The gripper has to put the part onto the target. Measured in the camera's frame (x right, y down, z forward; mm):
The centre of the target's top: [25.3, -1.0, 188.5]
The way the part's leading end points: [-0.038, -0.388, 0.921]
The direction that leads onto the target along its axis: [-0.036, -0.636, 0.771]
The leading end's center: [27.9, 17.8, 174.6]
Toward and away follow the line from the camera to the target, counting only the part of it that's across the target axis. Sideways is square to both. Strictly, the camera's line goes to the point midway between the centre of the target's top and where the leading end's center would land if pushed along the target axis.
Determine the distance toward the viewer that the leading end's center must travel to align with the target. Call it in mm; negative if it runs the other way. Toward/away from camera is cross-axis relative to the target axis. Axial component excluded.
+6.0
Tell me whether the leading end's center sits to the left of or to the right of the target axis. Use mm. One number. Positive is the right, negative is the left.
+0.3
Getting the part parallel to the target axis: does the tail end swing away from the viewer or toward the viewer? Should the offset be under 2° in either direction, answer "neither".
away
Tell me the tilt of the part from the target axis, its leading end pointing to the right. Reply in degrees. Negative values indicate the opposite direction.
-4.3
